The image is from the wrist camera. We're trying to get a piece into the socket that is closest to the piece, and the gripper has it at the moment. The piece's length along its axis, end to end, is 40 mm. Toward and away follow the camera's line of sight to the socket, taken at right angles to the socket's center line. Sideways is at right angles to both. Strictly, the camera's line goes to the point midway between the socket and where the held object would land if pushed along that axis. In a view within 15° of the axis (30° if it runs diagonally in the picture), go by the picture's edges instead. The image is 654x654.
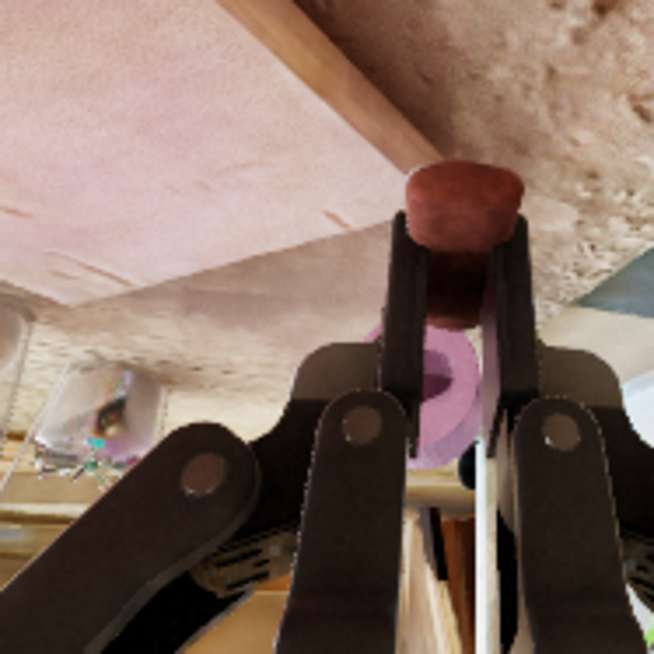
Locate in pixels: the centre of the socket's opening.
(412, 375)
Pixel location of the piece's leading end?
(451, 307)
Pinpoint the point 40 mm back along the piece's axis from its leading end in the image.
(465, 182)
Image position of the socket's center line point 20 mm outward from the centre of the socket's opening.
(402, 352)
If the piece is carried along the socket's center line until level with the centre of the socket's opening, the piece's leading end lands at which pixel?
(470, 388)
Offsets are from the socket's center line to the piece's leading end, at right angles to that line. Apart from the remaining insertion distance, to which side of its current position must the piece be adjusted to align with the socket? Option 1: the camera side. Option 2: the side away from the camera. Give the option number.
2
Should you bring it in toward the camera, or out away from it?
Out away from it
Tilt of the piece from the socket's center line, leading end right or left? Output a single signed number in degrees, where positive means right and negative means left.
-10
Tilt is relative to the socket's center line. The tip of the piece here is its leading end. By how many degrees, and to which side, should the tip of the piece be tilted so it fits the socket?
10° to the right
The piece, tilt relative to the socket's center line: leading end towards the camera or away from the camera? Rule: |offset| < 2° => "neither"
Towards
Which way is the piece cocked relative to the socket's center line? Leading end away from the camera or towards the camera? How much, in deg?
Towards, 5°
